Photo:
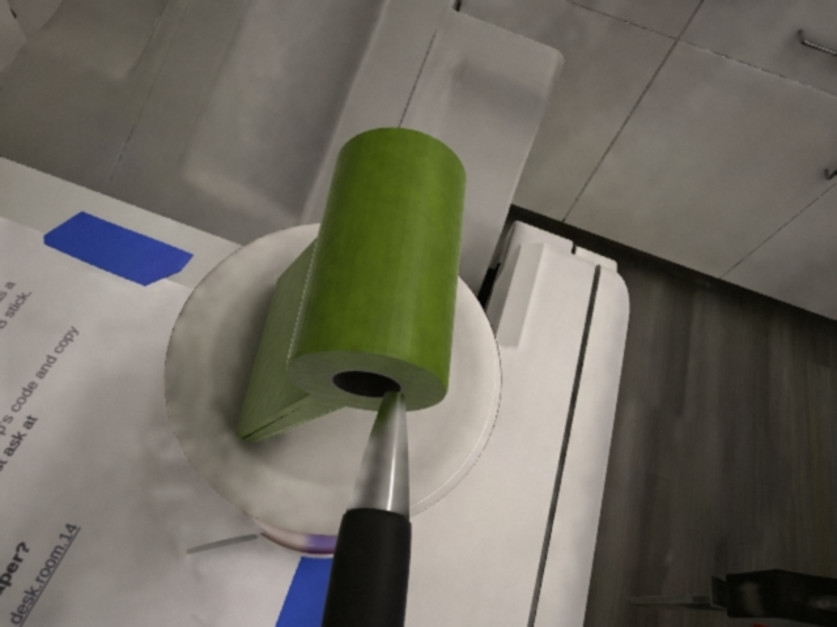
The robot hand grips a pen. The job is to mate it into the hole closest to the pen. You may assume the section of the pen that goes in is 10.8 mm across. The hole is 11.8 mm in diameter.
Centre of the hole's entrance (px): (366, 384)
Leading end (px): (394, 395)
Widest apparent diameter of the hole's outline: 69 px
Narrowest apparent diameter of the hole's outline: 24 px
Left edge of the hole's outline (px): (332, 379)
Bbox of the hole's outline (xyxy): [332, 371, 400, 397]
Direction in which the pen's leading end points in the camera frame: [0.10, -0.83, 0.54]
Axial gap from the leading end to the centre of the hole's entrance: 2.8 mm
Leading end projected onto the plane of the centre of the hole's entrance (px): (396, 379)

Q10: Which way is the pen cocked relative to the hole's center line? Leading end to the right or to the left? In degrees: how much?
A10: 0°

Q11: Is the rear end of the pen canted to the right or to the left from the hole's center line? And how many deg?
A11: 0°

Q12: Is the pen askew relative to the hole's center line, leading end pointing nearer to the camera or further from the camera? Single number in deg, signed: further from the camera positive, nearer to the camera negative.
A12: +4

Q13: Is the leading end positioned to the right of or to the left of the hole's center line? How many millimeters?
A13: 4.9 mm right

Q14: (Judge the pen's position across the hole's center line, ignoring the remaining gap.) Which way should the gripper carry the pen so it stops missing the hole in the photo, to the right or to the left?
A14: It should carry it to the left.

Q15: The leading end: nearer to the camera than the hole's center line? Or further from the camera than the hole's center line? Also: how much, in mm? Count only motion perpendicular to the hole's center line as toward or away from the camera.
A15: 4.6 mm nearer
